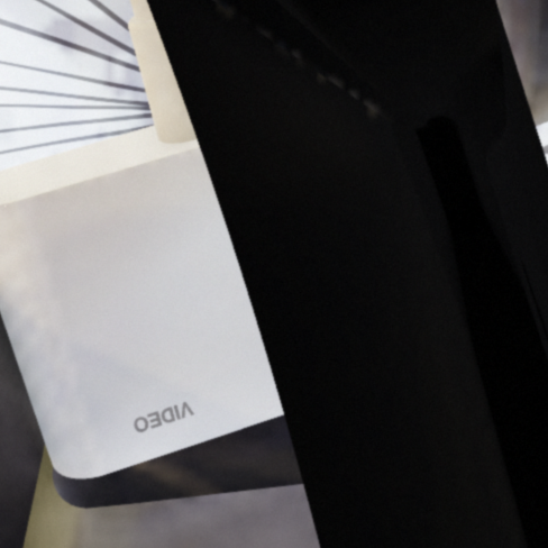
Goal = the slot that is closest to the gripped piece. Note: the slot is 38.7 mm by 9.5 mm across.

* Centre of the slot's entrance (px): (247, 446)
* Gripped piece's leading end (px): (253, 398)
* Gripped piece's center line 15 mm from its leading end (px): (218, 251)
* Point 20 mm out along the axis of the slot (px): (201, 317)
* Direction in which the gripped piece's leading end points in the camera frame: [0.22, 0.88, 0.41]
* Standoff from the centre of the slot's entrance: 6.7 mm
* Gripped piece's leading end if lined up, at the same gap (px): (233, 407)
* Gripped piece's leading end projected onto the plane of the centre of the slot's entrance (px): (266, 437)
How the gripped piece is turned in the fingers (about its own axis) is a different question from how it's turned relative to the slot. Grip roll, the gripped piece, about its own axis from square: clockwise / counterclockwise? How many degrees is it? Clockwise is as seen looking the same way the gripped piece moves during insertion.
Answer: 23° counterclockwise
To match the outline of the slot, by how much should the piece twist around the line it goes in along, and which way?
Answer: Clockwise, 19°.
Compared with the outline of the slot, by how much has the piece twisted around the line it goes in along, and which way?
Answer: Anticlockwise, 19°.
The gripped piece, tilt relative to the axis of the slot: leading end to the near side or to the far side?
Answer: Near side
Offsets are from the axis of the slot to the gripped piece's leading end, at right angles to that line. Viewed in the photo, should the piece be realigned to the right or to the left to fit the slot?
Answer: Left
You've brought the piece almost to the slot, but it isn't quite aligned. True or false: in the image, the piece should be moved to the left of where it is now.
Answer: True
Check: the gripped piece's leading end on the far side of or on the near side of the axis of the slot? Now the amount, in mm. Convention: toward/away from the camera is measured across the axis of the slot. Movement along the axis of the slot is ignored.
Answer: 0.2 mm to the far side
